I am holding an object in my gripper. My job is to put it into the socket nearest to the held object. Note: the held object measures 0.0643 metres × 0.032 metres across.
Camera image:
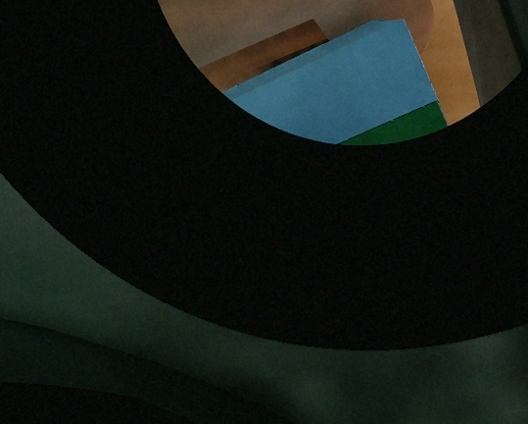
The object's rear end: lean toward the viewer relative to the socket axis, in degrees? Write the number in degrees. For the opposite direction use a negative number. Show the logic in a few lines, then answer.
If it were straight, the object would be seen about 68° from end-on
It's seen about 58° from end-on
Its rear end leans 68 - 58 = 10° toward the viewer, so its leading end points away from the viewer
=> 10
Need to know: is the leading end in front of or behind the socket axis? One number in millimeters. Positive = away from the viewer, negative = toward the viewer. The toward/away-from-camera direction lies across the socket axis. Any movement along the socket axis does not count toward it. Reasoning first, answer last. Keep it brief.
Leading end at [280, 101], socket at [206, 102]
Gap along the axis ≈ 6.8 mm
Pushed straight in, it lands at [273, 75]
Its miss has a component of 8.6 px toward the viewer
Scale that way ≈ 1.8 px/mm
Offset = 8.6 / 1.8 = 4.8 mm
=> -4.8
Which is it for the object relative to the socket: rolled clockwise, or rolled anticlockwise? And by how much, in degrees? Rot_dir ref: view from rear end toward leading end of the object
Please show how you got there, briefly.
Across its leading end, its midline runs from [169, 153] to [402, 45]
Matched to the socket, that would run from [169, 153] to [402, 45]
So it's rolled about 0°
=> 0°
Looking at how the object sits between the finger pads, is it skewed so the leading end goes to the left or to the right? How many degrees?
0°
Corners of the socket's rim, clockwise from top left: [45, 133], [313, 18], [352, 73], [128, 163]
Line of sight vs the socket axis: 66°
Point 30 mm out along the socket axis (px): [238, 221]
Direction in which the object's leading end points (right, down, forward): [-0.27, -0.89, 0.38]
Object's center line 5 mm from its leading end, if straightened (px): [286, 121]
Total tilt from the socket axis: 10°
